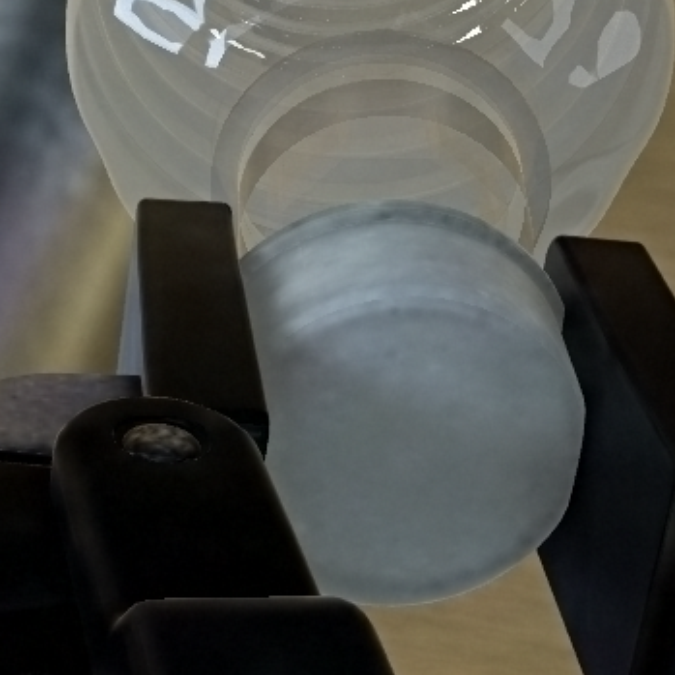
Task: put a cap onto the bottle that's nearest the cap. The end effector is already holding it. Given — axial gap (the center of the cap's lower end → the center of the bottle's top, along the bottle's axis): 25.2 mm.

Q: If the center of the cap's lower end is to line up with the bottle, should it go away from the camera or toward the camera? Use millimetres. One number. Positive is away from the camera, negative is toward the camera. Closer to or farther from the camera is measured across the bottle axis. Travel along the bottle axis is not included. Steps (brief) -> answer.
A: Leading end at (379, 370), bottle at (385, 249)
Gap along the axis ≈ 25.2 mm
Pushed straight on, it lands at (366, 212)
Its miss has a component of 38.6 px toward the camera
Scale that way ≈ 10.27 px/mm
Offset = 38.6 / 10.27 = 3.8 mm
Final answer: 3.8
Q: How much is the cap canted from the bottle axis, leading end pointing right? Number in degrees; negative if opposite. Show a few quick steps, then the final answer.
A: Leading end at (379, 370)
10 mm back along its center line: (397, 443)
If it were straight, that would be at (385, 445)
The difference has a component of 12.9 px right
At about 14.23 px/mm, that's 12.9 / 14.23 = 0.9 mm
Its rear end leans asin(0.9 / 10) = 5° that way, so its leading end points left
Final answer: -5
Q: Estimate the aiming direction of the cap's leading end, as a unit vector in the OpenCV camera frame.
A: [-0.01, -0.42, 0.91]
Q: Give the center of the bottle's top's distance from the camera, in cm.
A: 19.2 cm
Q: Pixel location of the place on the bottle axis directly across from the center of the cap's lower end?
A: (400, 411)
